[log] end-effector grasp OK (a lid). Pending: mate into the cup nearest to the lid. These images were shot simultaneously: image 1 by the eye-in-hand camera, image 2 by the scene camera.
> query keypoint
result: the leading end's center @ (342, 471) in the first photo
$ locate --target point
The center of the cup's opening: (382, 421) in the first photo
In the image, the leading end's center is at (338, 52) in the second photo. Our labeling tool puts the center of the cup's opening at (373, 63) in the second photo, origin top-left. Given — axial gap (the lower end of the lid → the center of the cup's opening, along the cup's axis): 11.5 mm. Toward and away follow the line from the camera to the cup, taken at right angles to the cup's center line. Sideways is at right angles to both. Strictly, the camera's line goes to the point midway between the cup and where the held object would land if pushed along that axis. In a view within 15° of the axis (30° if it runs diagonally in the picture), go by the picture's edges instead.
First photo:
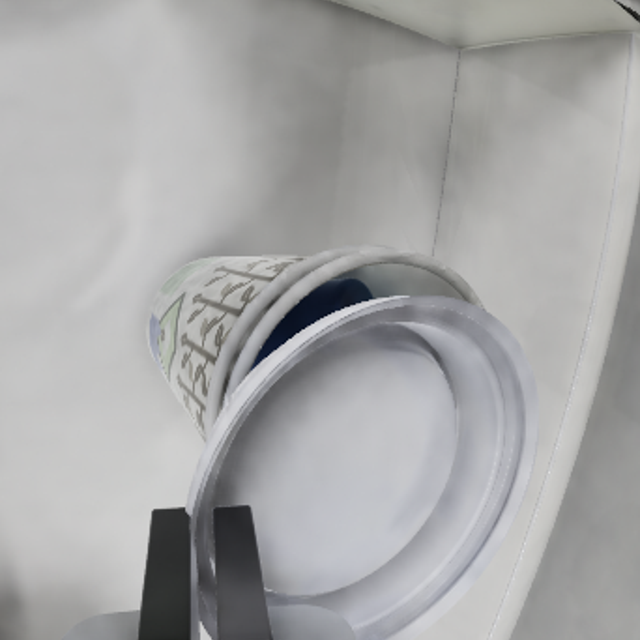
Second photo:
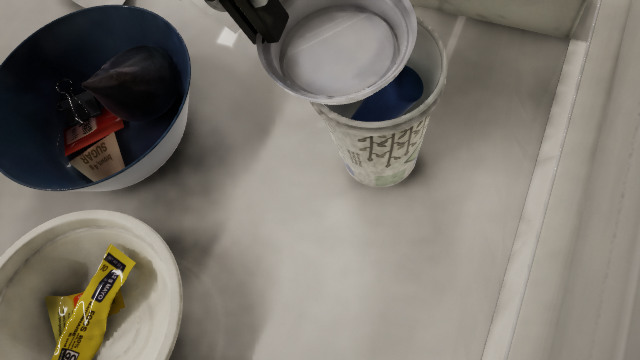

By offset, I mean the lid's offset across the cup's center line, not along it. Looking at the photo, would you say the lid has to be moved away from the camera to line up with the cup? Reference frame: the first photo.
Yes

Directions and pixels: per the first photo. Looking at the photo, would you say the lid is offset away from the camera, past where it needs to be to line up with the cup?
No

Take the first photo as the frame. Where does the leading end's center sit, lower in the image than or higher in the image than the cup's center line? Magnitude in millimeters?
lower, 15.7 mm

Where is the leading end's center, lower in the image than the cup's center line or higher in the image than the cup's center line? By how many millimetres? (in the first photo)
lower, 15.7 mm
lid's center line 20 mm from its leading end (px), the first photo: (394, 513)
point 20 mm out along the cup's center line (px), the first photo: (431, 452)
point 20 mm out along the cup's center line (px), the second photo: (371, 41)
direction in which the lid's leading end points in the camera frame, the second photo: [0.13, 0.40, 0.91]
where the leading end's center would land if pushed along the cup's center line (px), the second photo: (340, 64)
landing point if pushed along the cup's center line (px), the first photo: (318, 452)

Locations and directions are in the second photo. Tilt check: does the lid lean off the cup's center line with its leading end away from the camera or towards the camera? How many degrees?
away, 1.1 deg
